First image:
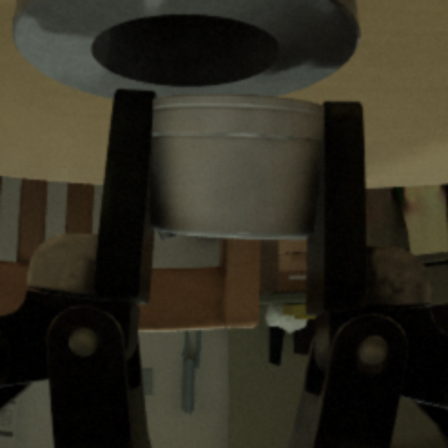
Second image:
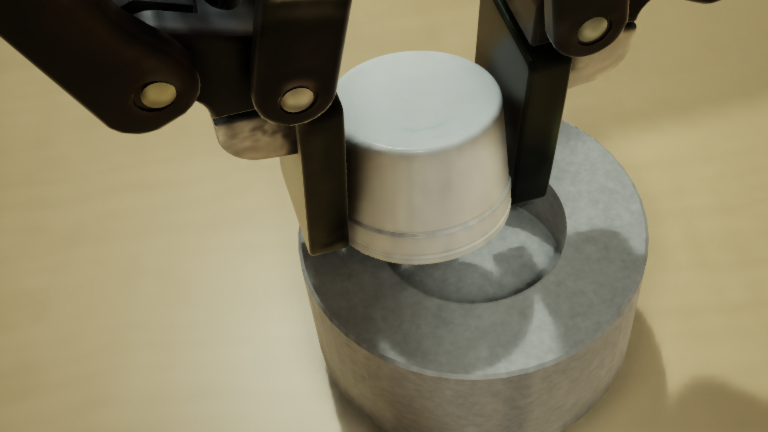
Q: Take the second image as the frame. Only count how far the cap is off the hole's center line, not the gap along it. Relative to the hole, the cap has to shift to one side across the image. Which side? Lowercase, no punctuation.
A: right

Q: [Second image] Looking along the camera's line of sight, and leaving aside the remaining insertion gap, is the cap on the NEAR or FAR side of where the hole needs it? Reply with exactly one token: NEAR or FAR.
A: NEAR

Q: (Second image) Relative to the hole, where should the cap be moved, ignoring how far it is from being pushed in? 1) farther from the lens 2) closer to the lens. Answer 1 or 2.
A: 1

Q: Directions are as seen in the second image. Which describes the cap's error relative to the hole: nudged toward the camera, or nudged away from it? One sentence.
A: It's nudged toward the camera.

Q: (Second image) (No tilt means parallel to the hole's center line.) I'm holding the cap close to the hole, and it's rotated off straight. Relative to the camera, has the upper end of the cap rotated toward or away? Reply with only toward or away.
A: away

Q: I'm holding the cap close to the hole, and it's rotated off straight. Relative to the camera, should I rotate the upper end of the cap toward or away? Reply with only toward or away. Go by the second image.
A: toward
